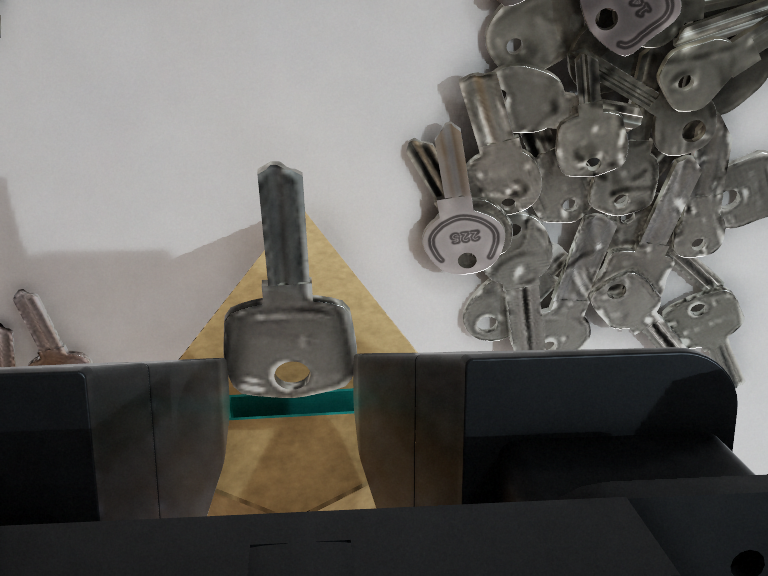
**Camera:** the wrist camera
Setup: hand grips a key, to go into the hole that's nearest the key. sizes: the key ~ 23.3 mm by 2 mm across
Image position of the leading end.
(293, 395)
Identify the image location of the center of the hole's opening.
(295, 403)
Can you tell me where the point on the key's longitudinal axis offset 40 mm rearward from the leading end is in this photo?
(278, 202)
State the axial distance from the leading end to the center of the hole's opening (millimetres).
14.9 mm
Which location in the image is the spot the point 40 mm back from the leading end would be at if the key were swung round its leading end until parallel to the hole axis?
(275, 204)
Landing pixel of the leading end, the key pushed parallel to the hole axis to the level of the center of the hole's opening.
(299, 453)
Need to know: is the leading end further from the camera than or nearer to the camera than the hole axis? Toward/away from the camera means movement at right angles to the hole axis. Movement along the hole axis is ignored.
nearer
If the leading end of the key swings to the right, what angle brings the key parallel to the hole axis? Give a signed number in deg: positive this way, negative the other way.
0.7
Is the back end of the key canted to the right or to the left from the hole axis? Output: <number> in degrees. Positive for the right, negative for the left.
0.7
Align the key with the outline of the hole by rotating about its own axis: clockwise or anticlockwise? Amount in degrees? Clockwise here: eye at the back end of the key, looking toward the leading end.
clockwise, 1.9 degrees
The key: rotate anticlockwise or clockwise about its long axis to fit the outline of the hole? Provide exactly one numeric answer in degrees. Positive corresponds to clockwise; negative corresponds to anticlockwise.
1.9
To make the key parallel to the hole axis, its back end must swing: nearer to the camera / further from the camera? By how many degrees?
nearer, 0.8 degrees
